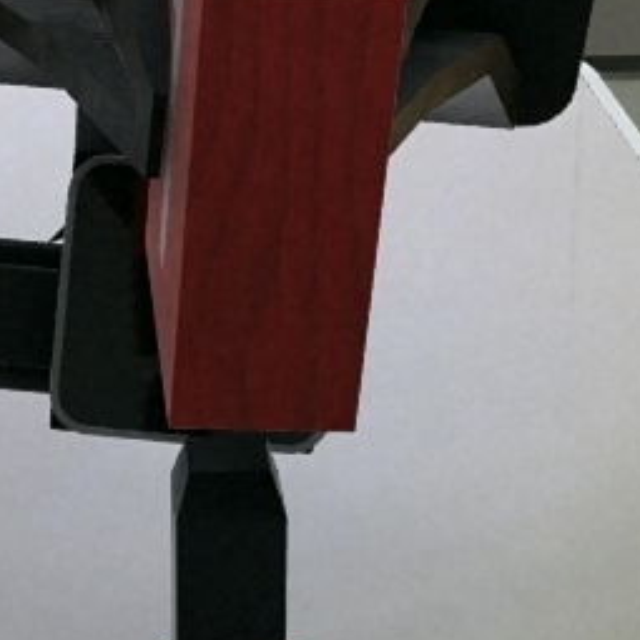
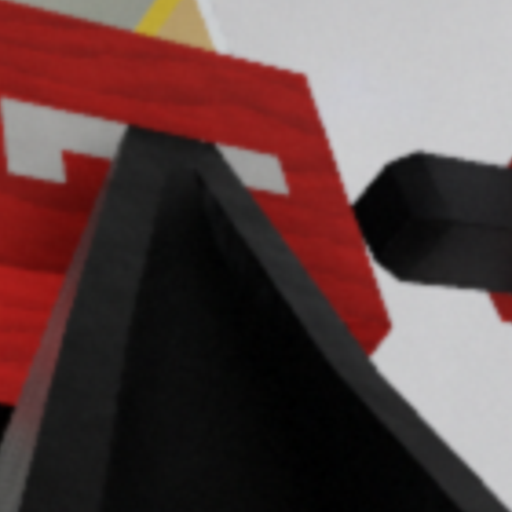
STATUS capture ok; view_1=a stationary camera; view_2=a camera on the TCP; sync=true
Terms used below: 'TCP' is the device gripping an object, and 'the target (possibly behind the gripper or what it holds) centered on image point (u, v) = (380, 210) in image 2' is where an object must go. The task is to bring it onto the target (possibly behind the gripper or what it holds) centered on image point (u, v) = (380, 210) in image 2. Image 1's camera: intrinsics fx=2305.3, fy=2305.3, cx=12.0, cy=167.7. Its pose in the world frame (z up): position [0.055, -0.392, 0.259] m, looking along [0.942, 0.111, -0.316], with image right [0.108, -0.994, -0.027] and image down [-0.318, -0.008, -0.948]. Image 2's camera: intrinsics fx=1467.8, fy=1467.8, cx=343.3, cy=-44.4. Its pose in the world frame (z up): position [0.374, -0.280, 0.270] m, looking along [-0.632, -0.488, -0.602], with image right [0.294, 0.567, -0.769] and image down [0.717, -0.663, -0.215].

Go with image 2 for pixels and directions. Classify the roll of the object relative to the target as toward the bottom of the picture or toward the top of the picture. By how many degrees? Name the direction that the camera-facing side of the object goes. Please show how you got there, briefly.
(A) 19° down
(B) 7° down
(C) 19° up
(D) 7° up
Across its leading end, its midline runs from (271, 297) to (347, 189)
Matched to the target, that would run from (269, 289) to (349, 196)
So it's rolled about 7° toward the top of the picture
So: D

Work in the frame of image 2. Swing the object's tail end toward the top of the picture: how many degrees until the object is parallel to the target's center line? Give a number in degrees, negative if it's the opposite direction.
-3

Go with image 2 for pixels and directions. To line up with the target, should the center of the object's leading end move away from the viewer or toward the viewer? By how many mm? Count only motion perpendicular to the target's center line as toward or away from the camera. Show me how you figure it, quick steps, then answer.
Image 2: leading end at (308, 244), target at (380, 210)
Image 1: leading end at (243, 332), target at (226, 453)
Let g be the gap along the axis, d the offset away from image 2's camera, and s the offset downward in image 2
s ≈ 5.2 mm
In image 2 it looks 7.8 mm out along the axis: 0.76 g + 0.65 d - 0.01 s = 7.8
In image 1 it looks 13.2 mm out along the axis: 0.9 g - 0.28 d + 0.33 s = 13.2
Solving: g = 12.1 mm, d = -2.1 mm
So: 2.1 mm away

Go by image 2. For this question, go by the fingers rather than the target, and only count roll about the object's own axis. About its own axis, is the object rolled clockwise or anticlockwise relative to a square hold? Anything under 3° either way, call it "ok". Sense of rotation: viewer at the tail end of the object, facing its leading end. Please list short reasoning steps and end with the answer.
Across its leading end, its midline runs from (271, 297) to (347, 189)
Square in the fingers, that would run from (270, 291) to (348, 194)
So it's rolled about 5° anticlockwise
So: anticlockwise

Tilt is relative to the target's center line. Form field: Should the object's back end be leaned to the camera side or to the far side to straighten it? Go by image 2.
The back end should be leaned 8° to the camera side.

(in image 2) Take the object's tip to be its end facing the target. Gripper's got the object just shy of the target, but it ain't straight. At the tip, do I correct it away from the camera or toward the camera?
Away
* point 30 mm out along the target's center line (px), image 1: (227, 192)
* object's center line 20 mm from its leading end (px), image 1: (258, 167)
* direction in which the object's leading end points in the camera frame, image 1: [-0.04, 0.90, 0.44]
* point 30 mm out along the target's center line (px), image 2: (177, 180)
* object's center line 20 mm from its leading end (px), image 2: (154, 216)
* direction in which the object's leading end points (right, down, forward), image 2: [0.84, 0.25, 0.48]
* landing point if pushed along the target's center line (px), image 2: (385, 254)
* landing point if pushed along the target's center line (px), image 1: (242, 433)

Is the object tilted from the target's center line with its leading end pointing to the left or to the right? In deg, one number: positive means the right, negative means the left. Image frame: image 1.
-4

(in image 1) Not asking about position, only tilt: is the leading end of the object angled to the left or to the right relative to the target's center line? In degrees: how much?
4° left
